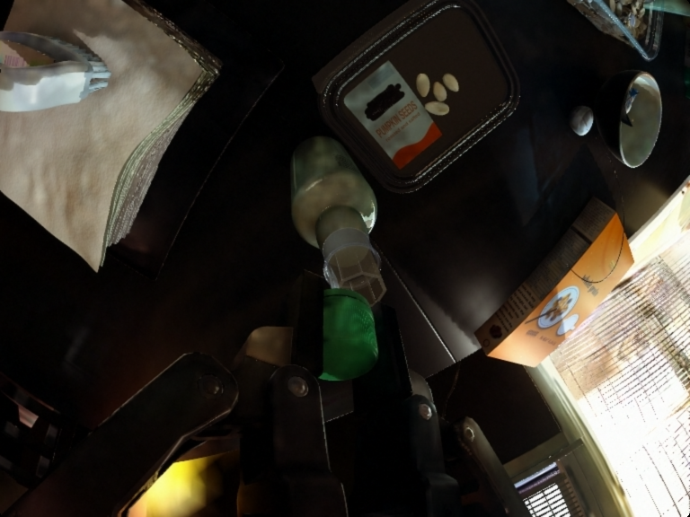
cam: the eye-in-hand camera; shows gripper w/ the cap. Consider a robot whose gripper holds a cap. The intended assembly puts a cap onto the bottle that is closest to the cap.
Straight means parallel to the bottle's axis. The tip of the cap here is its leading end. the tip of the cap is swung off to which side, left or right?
right
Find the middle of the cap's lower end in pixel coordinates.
(336, 313)
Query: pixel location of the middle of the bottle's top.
(360, 292)
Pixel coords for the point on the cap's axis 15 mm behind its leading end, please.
(337, 347)
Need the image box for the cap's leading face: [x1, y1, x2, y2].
[301, 287, 370, 335]
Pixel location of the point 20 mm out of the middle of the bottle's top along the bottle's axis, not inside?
(372, 333)
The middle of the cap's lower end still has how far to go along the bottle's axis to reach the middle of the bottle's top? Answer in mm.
7 mm
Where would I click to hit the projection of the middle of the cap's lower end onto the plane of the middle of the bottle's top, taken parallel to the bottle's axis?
(333, 299)
